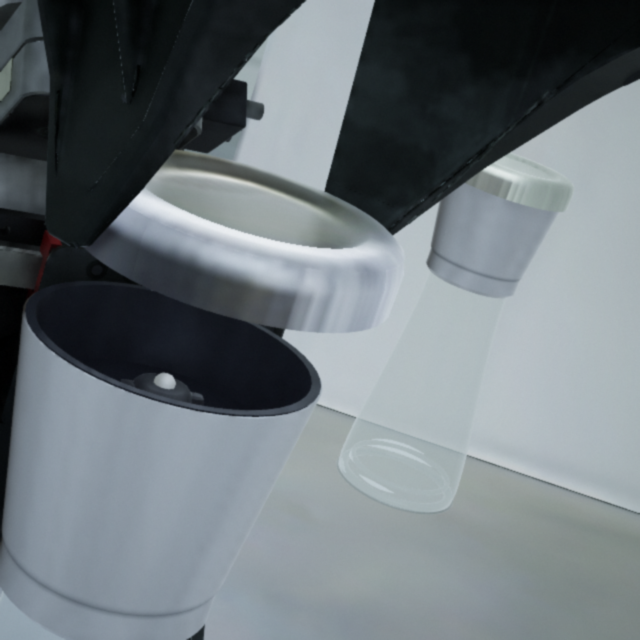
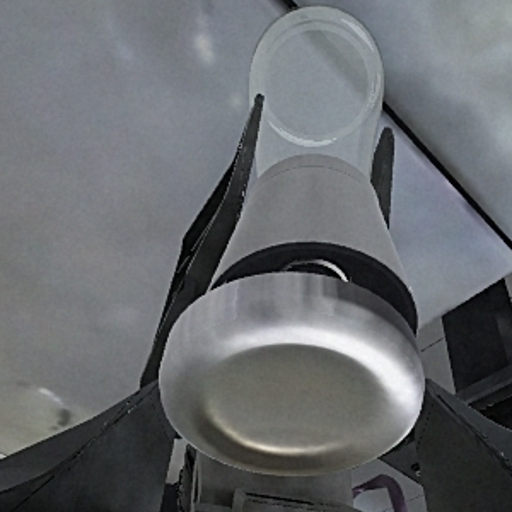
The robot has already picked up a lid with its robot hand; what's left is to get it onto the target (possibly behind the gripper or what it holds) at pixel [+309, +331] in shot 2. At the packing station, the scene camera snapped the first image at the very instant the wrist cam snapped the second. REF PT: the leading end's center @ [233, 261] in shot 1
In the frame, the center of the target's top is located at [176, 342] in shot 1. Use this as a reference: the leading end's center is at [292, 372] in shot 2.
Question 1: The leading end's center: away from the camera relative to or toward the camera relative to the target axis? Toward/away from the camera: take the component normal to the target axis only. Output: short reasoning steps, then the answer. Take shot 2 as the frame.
Shot 2: leading end at [292, 372], target at [309, 331]
Shot 1: leading end at [233, 261], target at [176, 342]
Let g be the gap along the axis, d the offset away from shot 2's camera, and s the offset to the right in shot 2
s ≈ -4.2 mm
In shot 2 it looks 10.6 mm out along the axis: 0.7 g + 0.72 d + 0.01 s = 10.6
In shot 1 it looks 18.4 mm out along the axis: 0.94 g + 0.28 d - 0.21 s = 18.4
Solving: g = 20.0 mm, d = -4.7 mm
Final answer: toward

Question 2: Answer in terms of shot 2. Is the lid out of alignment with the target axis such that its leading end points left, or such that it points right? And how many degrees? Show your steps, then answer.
Leading end at [292, 372]
10 mm back along its center line: [291, 402]
If it were straight, that would be at [290, 403]
The difference has a component of 0.8 px right
At about 4.07 px/mm, that's 0.8 / 4.07 = 0.2 mm
Its rear end leans asin(0.2 / 10) = 1° that way, so its leading end points left
Final answer: left, 1°
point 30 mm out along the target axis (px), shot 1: [218, 204]
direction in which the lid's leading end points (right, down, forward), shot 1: [-0.29, 0.90, 0.31]
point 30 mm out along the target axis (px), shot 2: [306, 414]
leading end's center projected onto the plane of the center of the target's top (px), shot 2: [295, 318]
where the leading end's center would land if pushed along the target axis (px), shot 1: [205, 353]

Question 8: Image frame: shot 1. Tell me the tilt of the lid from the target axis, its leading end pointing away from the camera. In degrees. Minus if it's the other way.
1
